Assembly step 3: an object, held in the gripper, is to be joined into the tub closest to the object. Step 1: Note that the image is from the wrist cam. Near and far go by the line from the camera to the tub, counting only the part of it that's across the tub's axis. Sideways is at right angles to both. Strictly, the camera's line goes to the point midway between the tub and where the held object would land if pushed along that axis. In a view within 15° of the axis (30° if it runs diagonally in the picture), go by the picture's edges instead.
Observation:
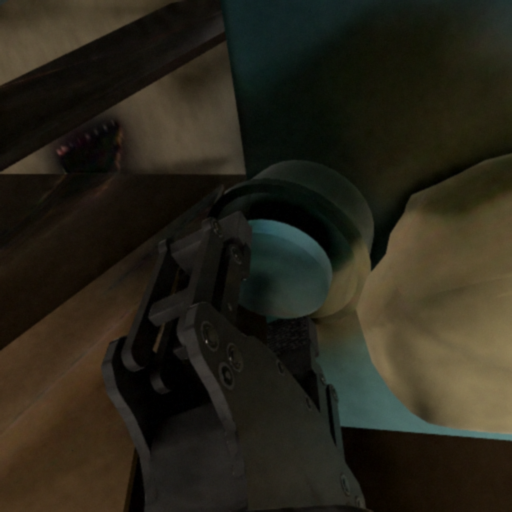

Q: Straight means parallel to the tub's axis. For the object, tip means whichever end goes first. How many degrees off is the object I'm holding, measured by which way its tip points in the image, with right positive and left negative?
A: -8.5°
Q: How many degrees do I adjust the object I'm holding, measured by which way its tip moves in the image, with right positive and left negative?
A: 8.5°
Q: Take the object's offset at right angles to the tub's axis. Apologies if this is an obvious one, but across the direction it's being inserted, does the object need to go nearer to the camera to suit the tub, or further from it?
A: further
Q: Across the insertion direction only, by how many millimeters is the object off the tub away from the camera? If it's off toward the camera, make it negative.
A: -11.1 mm
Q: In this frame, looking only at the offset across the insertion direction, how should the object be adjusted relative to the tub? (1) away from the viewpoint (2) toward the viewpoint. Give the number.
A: 1
